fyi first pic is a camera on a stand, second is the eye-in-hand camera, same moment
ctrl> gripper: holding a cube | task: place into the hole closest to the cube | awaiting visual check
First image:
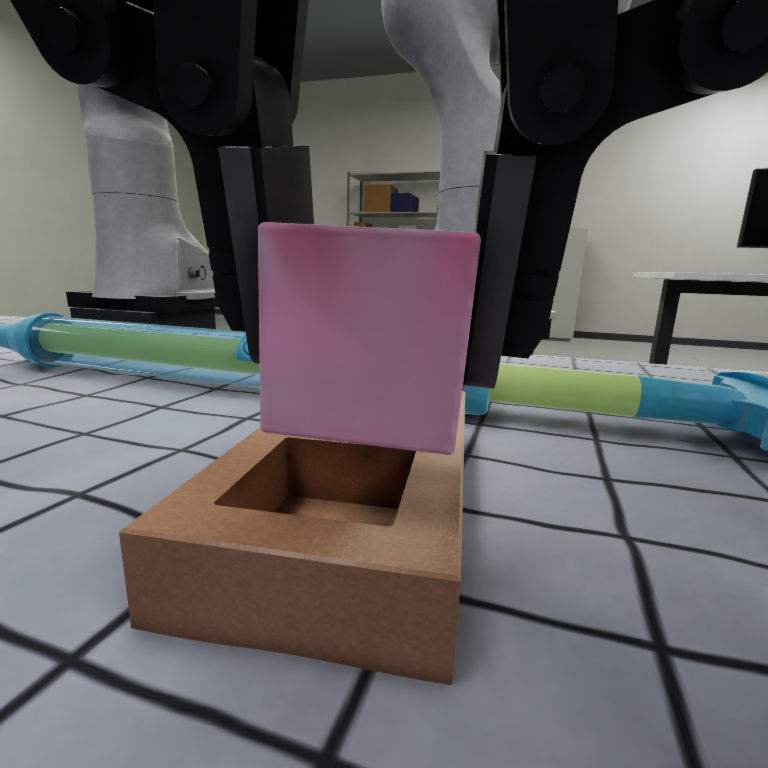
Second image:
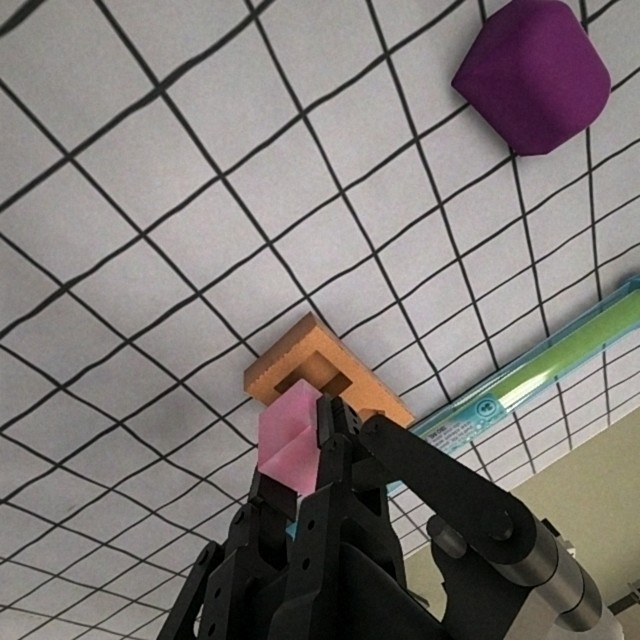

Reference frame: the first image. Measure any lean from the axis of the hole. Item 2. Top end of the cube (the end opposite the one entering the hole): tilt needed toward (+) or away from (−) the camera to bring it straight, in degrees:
-2°
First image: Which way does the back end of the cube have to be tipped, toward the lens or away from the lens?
Away from the lens
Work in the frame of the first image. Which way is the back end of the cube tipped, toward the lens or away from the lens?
Toward the lens
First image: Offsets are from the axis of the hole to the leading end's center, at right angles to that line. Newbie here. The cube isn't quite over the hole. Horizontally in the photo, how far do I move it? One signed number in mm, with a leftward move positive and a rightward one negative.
+9.3 mm
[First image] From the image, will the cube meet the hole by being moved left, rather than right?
Yes
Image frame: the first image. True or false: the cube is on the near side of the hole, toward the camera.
True
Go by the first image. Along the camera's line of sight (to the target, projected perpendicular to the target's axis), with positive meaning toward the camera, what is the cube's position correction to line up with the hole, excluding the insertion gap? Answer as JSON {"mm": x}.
{"mm": -7.1}
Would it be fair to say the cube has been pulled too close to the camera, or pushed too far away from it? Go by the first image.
pulled
